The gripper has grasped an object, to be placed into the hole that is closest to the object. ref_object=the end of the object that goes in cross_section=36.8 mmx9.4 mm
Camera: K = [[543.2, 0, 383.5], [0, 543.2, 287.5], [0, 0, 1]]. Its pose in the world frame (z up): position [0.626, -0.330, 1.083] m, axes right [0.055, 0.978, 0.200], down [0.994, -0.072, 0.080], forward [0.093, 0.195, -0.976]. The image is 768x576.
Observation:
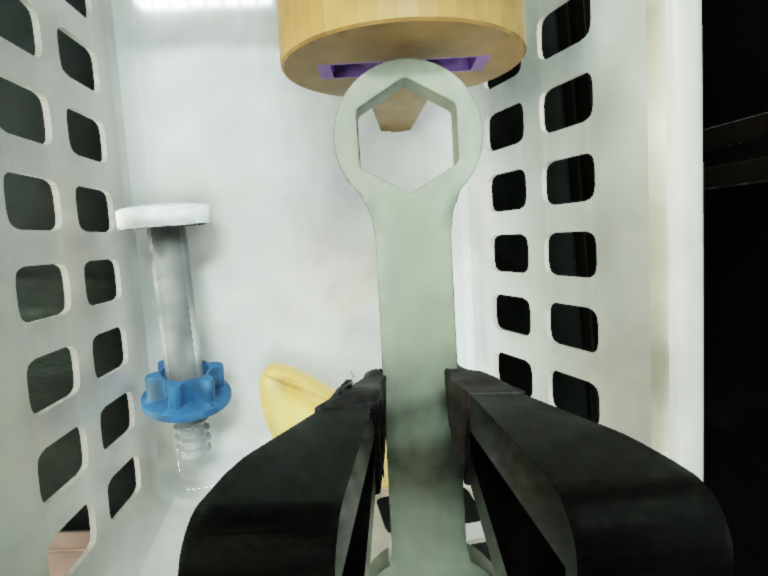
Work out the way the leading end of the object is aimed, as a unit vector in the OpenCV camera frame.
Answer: [-0.05, -1.00, -0.09]

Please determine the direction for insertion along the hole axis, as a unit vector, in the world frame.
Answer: [-1.00, 0.00, 0.00]

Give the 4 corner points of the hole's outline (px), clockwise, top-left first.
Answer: (329, 65), (477, 57), (470, 70), (333, 77)

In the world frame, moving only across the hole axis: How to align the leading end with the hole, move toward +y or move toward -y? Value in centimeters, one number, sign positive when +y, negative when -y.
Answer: 0.28

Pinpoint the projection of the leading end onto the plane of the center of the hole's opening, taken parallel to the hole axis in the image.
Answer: (403, 52)

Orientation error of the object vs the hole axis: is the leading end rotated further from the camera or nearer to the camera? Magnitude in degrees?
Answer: 0 deg

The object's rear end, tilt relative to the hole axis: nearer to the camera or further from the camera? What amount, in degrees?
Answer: 0 deg

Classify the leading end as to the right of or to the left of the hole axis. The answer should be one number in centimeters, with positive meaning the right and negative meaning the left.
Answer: 0.03

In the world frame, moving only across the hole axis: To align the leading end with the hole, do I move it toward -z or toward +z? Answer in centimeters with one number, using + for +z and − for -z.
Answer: -1.23

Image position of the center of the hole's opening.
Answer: (402, 67)

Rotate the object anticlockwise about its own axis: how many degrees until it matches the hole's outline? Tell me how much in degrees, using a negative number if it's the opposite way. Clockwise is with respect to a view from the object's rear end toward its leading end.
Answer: 1

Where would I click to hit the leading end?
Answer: (403, 63)

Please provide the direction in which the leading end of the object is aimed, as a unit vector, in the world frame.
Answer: [-1.00, 0.01, -0.01]

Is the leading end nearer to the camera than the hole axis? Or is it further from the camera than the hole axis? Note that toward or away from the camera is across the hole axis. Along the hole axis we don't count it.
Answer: Nearer

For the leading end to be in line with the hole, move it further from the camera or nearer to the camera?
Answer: Further

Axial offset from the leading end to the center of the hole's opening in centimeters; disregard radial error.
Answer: 0.28 cm
